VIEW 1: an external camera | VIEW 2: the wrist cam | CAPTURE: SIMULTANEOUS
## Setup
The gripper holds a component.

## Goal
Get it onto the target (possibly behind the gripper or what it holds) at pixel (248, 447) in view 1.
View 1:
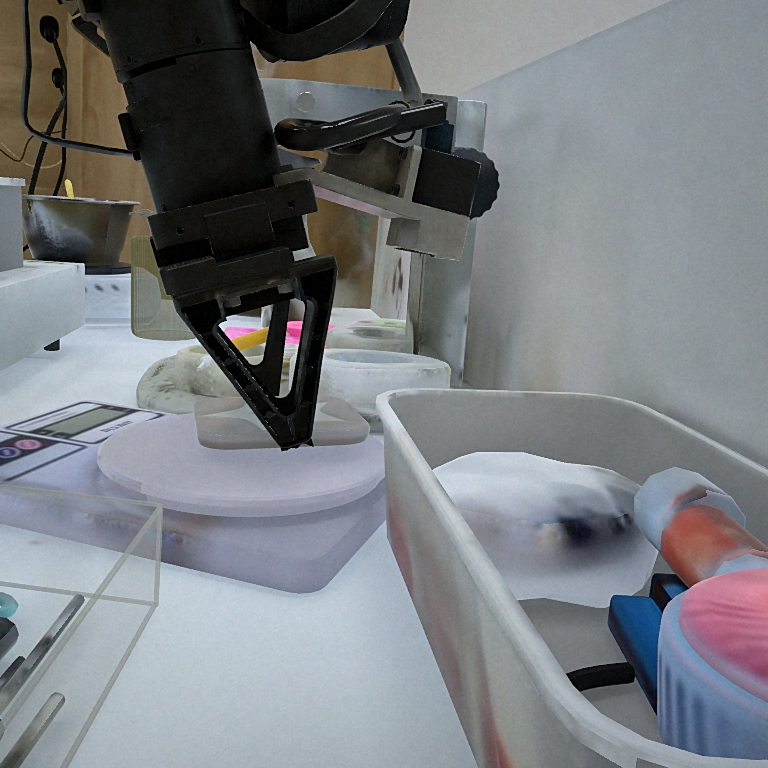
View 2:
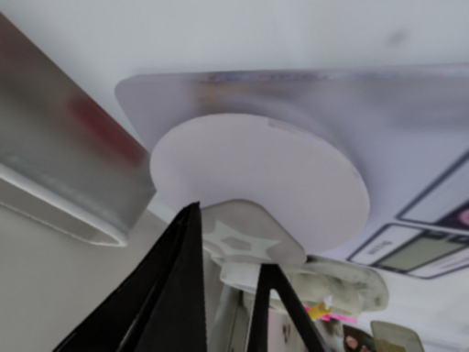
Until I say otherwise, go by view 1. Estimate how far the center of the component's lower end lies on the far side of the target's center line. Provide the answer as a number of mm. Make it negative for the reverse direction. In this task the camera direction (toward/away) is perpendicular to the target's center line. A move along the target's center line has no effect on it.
19.1

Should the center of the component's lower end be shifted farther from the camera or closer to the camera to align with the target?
Closer

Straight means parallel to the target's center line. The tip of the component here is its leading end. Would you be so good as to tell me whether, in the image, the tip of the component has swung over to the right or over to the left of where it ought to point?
It has swung 2.1° over to the right.

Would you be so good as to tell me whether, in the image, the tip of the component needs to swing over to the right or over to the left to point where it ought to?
It needs to swing 2.1° over to the left.

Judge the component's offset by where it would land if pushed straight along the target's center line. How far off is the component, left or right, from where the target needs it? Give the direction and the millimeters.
12.6 mm right

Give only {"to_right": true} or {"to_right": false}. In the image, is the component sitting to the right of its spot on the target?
{"to_right": true}

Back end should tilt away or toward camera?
toward

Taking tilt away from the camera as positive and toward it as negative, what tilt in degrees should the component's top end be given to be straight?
-2.2°
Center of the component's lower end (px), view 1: [277, 426]
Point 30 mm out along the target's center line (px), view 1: [250, 380]
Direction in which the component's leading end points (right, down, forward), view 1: [-0.03, 0.98, 0.18]
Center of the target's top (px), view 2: [242, 214]
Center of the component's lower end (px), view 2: [238, 235]
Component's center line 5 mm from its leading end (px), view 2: [237, 242]
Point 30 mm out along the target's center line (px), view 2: [227, 265]
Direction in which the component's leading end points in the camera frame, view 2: [0.22, -0.71, 0.67]
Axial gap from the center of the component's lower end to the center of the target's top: 4.3 mm
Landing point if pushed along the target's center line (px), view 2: [240, 229]
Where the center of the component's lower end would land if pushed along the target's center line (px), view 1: [277, 435]
